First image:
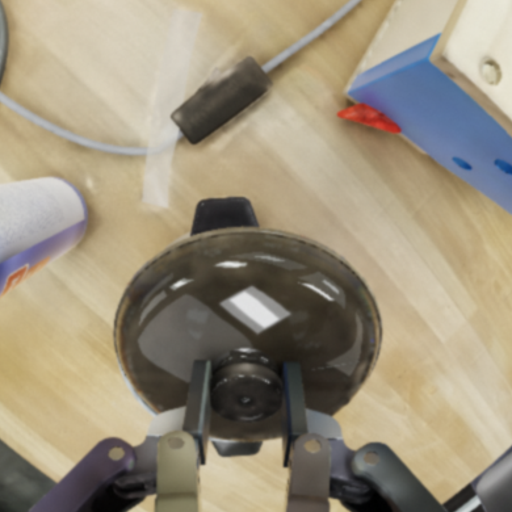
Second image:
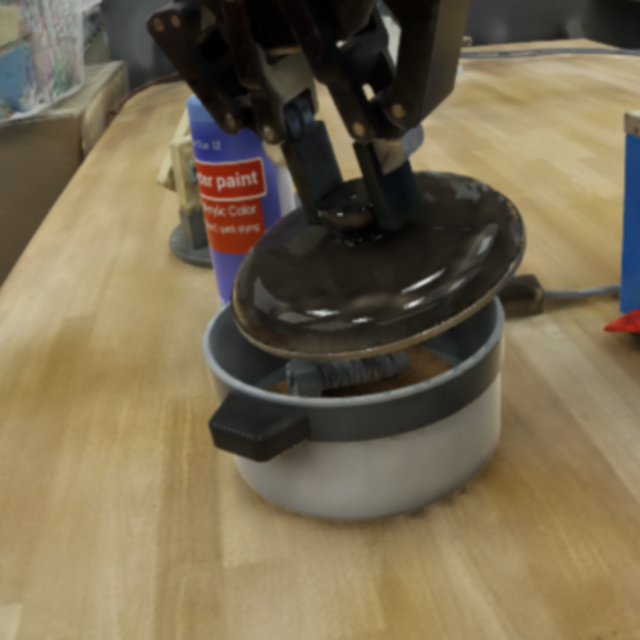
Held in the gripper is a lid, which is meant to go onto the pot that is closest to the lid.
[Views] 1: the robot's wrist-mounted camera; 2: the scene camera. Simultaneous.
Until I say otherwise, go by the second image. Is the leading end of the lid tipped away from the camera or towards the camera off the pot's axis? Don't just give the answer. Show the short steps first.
If it were straight, the lid would be seen about 67° from end-on
It's seen about 60° from end-on
Its back end leans 67 - 60 = 7° towards the camera, so its leading end points away from the camera
Answer: Away

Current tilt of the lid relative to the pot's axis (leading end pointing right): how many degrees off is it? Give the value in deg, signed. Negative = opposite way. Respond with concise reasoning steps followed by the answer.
Leading end at (376, 262)
30 mm back along its center line: (355, 199)
If it were straight, that would be at (369, 192)
The difference has a component of 15.0 px left
At about 2.54 px/mm, that's 15.0 / 2.54 = 5.9 mm
Its back end leans asin(5.9 / 30) = 11° that way, so its leading end points right
Answer: 11

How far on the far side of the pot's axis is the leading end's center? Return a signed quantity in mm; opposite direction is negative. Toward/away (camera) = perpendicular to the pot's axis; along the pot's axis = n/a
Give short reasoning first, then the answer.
The second image: leading end at (376, 262), pot at (351, 317)
The first image: leading end at (248, 350), pot at (233, 353)
Let g be the gap along the axis, d the offset away from the second image's camera, and s the offset to the right in the second image
s ≈ 12.4 mm
In the second image it looks 21.1 mm out along the axis: 0.89 g + 0.45 d - 0.01 s = 21.1
In the first image it looks -0.8 mm out along the axis: 0.48 g - 0.74 d - 0.47 s = -0.8
Solving: g = 20.5 mm, d = 6.5 mm
Answer: 6.5

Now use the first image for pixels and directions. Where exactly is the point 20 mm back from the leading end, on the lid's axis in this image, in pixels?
(247, 381)

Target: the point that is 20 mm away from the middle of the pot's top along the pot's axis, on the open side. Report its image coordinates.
(234, 373)

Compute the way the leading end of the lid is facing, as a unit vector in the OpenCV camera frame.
[0.06, -0.41, 0.91]

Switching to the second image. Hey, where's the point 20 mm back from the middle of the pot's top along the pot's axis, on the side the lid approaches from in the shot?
(346, 273)

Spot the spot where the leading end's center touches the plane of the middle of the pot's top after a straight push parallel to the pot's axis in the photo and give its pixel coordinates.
(380, 307)

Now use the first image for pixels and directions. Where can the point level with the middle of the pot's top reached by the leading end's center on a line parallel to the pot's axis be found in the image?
(244, 331)

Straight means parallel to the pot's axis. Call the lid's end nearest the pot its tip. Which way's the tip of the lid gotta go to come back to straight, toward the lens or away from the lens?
Away

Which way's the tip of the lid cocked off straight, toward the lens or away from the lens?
Toward
